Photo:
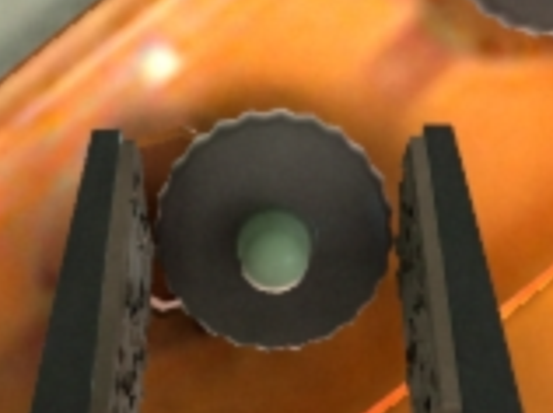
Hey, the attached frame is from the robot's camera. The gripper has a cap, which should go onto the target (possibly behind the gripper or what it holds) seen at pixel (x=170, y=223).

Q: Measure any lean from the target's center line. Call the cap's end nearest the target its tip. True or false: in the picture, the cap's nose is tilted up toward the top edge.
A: True
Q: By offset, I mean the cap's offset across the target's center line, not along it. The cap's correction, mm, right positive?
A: -16 mm
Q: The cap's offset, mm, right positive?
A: 16 mm
